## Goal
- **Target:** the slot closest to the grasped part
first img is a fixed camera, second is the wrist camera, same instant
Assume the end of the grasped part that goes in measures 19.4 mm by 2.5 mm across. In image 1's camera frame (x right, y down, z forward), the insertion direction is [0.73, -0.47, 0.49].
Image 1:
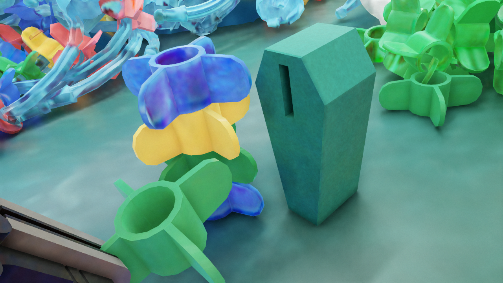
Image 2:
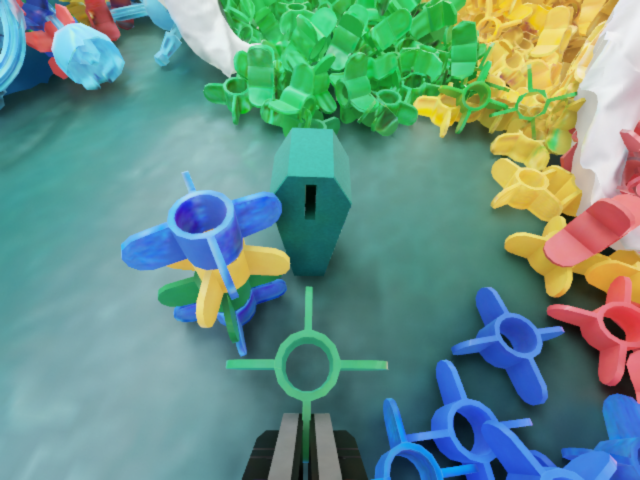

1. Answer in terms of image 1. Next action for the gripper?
Tilt the grasped part's back end 8° toward the top of the picture and 6° toward the viewer, pivoting on its leading end. Move the grasped part 11 mm toward the top of the picture and 8 mm toward the viewer. Then slide it straight in.
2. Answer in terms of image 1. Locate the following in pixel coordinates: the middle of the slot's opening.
(286, 92)
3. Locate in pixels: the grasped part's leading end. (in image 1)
(227, 169)
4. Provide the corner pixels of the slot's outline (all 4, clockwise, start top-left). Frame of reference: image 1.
(278, 63), (288, 66), (294, 120), (285, 116)
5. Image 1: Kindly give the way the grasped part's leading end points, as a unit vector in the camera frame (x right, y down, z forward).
[0.69, -0.61, 0.39]
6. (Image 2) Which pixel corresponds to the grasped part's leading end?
(309, 288)
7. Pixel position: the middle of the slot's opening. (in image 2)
(310, 203)
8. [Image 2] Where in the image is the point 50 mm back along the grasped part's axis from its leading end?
(306, 437)
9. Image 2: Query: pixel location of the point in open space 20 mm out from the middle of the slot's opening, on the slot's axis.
(308, 242)
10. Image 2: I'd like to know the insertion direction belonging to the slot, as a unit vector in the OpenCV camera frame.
[0.01, -0.82, 0.58]
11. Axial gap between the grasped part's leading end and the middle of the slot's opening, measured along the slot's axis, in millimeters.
32 mm
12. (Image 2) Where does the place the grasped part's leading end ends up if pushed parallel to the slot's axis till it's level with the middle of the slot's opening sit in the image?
(311, 224)
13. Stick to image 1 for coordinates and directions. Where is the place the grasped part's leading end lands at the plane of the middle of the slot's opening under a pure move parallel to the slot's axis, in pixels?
(291, 126)
